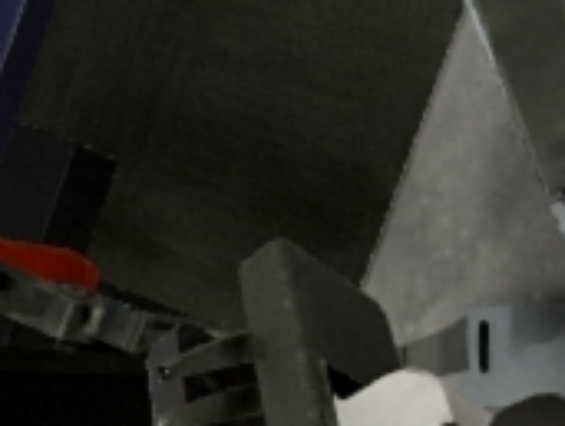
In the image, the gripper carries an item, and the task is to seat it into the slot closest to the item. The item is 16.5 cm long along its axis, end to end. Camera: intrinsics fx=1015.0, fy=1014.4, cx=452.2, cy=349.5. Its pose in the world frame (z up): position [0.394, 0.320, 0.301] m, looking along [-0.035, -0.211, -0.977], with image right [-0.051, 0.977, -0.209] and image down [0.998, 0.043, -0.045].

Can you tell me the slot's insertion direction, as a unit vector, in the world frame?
[0.00, 0.00, -1.00]
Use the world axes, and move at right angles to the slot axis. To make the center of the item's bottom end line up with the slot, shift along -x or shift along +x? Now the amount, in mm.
-x, 0.4 mm
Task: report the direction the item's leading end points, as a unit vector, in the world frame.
[-0.10, -0.04, -0.99]
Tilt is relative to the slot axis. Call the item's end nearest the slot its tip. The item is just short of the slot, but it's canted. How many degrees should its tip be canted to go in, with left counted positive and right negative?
-2°
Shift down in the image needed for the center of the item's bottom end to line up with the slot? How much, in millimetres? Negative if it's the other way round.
-0.5
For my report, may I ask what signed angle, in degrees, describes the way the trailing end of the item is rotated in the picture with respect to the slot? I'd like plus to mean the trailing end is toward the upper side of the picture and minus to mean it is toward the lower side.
-6°
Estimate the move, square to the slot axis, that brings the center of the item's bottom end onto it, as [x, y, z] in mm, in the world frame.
[-0.4, -0.5, 0.0]
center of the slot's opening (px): (483, 346)
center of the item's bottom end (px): (465, 343)
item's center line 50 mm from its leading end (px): (425, 355)
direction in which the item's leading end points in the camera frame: [0.18, -0.06, 0.98]
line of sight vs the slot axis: 11°
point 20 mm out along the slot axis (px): (470, 343)
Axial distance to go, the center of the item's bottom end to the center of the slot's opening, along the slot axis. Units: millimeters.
Hard to tell when looking along the axis: about 8 to 37 mm. A side view would help.
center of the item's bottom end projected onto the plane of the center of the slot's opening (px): (485, 348)
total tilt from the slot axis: 6°
